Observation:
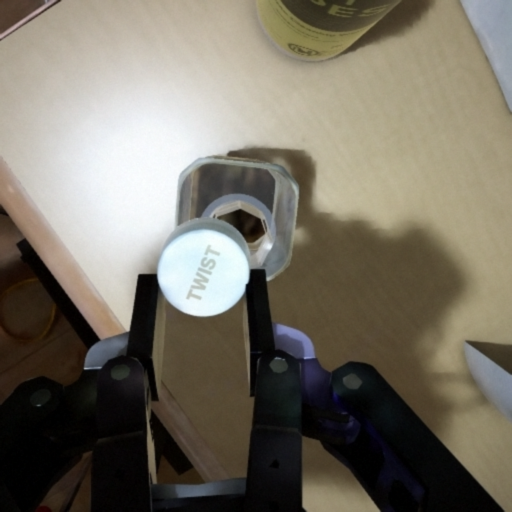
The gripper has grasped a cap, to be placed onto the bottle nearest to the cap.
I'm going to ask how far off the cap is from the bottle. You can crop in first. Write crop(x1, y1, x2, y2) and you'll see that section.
crop(70, 120, 290, 340)
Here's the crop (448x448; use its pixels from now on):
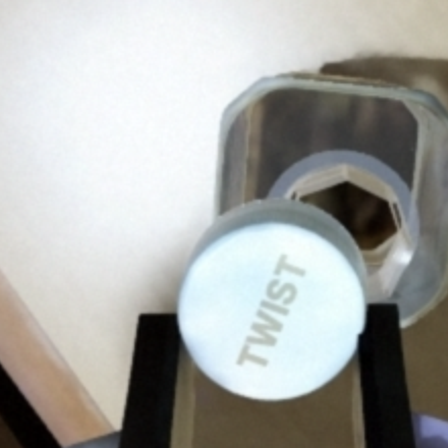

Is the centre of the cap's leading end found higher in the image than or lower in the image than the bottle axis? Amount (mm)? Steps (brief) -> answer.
Leading end at (276, 286), bottle at (342, 244)
Gap along the axis ≈ 9.9 mm
Pushed straight on, it lands at (278, 275)
Its miss has a component of 30.1 px toward the bottom of the picture
Scale that way ≈ 5.25 px/mm
Offset = 30.1 / 5.25 = 5.7 mm
Answer: Lower, 5.7 mm

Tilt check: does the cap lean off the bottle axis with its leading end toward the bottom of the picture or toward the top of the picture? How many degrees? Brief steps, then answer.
Leading end at (276, 286)
20 mm back along its center line: (271, 312)
If it were straight, that would be at (272, 312)
The difference has a component of 0.1 px toward the bottom of the picture
At about 6.12 px/mm, that's 0.1 / 6.12 = 0.0 mm
Its tail end leans asin(0.0 / 20) = 0° that way
Answer: 0 deg
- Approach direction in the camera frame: [-0.06, -0.20, 0.98]
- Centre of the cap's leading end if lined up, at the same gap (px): (343, 253)
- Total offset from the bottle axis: 13.3 mm
